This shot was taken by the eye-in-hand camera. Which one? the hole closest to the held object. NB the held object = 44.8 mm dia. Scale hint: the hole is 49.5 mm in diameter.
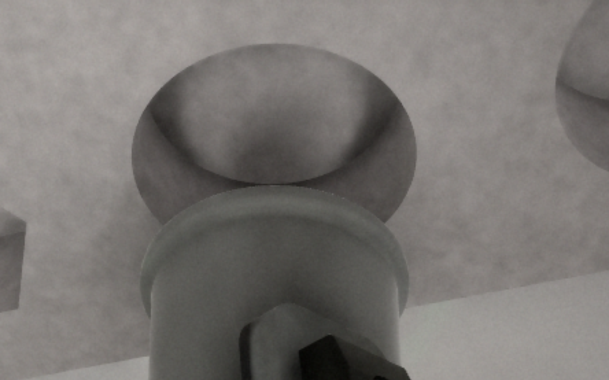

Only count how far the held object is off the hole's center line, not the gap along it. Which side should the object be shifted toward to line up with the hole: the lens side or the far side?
the lens side

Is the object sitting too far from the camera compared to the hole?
Yes
